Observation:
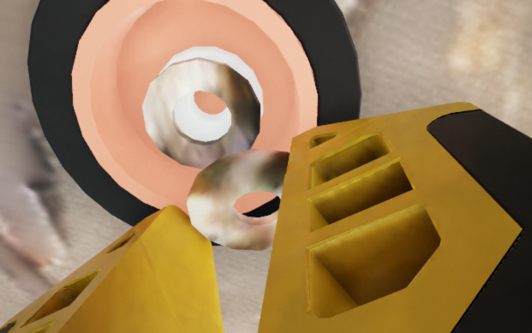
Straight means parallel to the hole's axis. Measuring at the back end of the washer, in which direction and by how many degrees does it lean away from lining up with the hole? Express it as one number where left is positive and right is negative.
-9°
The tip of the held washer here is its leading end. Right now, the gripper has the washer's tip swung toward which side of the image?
Left
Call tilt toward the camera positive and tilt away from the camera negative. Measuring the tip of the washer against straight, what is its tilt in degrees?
+9°
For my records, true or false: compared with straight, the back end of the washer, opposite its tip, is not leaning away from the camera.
False
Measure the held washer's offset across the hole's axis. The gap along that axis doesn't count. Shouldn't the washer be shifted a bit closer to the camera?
Yes
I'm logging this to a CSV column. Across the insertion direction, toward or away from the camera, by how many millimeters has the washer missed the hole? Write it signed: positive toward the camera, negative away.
-14.0
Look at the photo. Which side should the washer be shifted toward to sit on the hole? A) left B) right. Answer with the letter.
A
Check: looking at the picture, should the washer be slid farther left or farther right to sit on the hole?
Farther left
